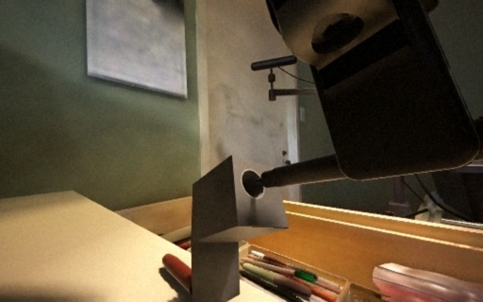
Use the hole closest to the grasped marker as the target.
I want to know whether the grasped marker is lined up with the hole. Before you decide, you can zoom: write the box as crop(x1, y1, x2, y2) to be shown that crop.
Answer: crop(210, 110, 310, 210)
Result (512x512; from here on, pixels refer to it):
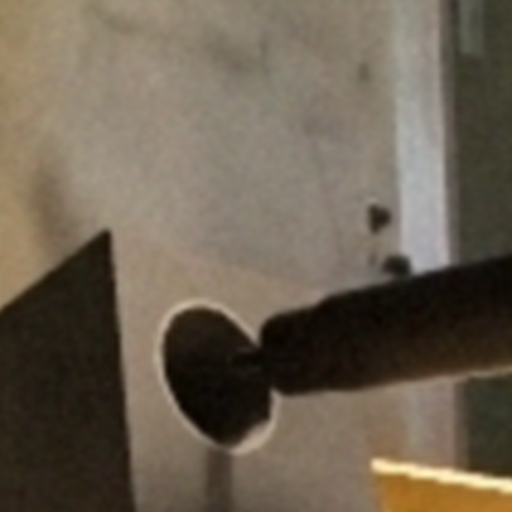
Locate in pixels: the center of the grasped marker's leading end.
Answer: (234, 363)
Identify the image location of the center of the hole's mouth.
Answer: (219, 374)
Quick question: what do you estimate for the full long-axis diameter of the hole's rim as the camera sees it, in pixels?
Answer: 151
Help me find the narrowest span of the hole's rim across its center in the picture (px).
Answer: 98
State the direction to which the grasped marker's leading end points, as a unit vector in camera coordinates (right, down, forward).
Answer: [-0.58, 0.24, 0.78]
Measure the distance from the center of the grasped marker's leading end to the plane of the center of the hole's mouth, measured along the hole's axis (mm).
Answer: 1.7
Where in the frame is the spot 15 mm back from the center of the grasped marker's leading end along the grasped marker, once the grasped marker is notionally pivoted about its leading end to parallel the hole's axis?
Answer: (374, 288)
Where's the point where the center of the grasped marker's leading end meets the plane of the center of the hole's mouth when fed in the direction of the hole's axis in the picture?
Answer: (221, 371)
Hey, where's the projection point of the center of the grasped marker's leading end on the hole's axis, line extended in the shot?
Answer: (233, 367)
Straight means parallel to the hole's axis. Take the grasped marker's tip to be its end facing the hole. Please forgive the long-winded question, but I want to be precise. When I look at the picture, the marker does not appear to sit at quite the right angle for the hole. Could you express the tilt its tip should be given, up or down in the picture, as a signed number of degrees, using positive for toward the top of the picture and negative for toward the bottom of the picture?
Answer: -11°
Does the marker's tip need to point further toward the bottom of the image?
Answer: Yes
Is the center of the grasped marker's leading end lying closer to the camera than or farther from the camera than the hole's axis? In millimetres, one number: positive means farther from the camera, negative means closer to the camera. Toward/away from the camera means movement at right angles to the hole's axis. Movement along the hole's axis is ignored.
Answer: 0.4
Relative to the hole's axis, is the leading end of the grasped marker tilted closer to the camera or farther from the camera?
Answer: Farther
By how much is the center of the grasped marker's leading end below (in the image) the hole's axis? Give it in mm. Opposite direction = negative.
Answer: -0.2
